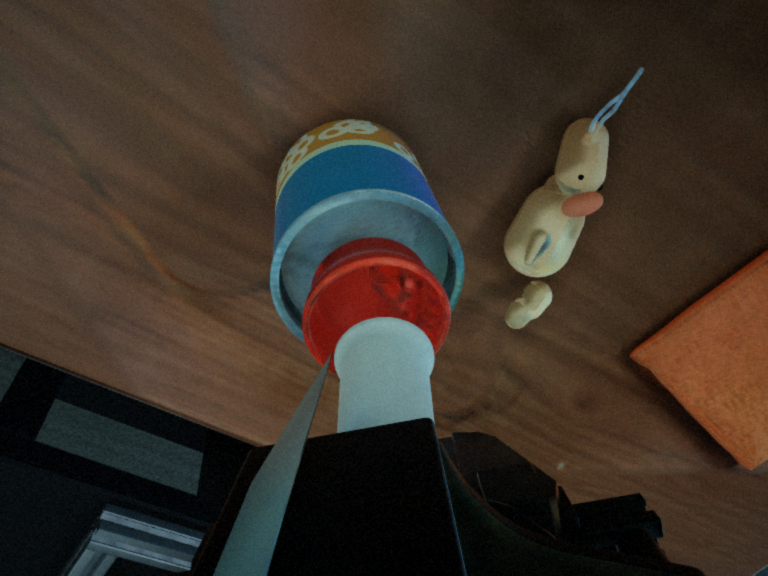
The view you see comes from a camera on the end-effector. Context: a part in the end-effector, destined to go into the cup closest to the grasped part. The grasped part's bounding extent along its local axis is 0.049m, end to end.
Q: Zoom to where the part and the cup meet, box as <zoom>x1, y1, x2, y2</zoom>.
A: <zoom>240, 220, 470, 450</zoom>
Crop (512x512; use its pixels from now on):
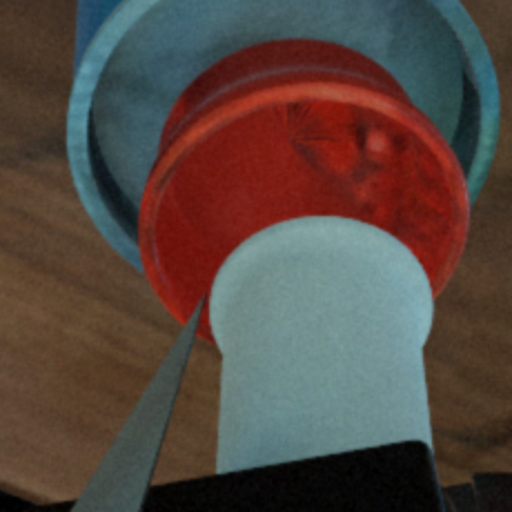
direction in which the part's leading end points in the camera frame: [-0.02, -0.53, 0.85]
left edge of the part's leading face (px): (212, 320)
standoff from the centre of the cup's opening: 1.63 cm
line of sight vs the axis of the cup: 36°

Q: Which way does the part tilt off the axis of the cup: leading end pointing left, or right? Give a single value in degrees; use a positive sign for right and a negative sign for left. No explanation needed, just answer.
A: 6
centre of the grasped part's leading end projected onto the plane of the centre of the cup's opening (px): (306, 234)
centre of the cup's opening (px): (306, 234)
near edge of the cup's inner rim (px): (280, 105)
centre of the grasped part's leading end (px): (320, 304)

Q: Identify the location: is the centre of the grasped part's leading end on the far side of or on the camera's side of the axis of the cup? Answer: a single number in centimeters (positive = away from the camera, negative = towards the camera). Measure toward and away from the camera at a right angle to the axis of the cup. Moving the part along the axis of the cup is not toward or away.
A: 0.00
